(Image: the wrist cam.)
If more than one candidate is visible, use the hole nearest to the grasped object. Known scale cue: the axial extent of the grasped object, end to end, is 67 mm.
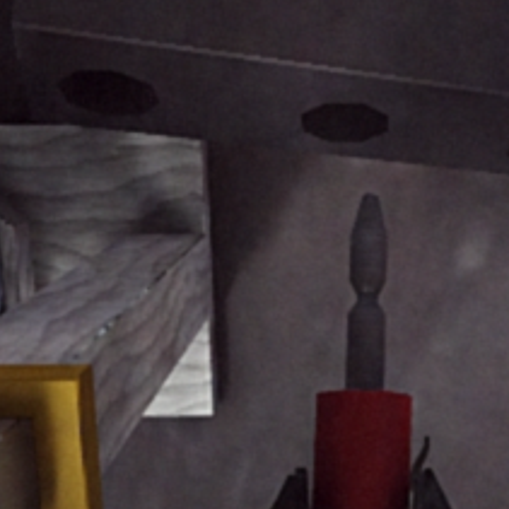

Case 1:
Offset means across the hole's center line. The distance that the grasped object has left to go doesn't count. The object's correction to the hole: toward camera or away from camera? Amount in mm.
Away from camera, 10.4 mm.

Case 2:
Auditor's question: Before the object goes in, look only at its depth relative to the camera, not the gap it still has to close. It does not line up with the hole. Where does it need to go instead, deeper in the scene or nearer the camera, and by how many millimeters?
Deeper in the scene, 10.4 mm

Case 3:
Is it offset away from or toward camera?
Toward

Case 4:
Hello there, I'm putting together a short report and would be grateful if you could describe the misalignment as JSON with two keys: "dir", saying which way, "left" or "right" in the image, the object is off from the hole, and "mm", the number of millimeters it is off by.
{"dir": "right", "mm": 4.3}

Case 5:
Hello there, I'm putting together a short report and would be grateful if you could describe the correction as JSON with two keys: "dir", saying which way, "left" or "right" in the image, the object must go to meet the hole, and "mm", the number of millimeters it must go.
{"dir": "left", "mm": 4.3}

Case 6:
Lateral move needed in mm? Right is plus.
-4.3 mm

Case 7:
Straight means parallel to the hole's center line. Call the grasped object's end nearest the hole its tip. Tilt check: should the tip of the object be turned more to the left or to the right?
left

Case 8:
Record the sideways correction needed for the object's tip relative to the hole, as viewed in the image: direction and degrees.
Left, 1.8°

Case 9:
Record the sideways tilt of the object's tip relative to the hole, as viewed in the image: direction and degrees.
Right, 1.8°
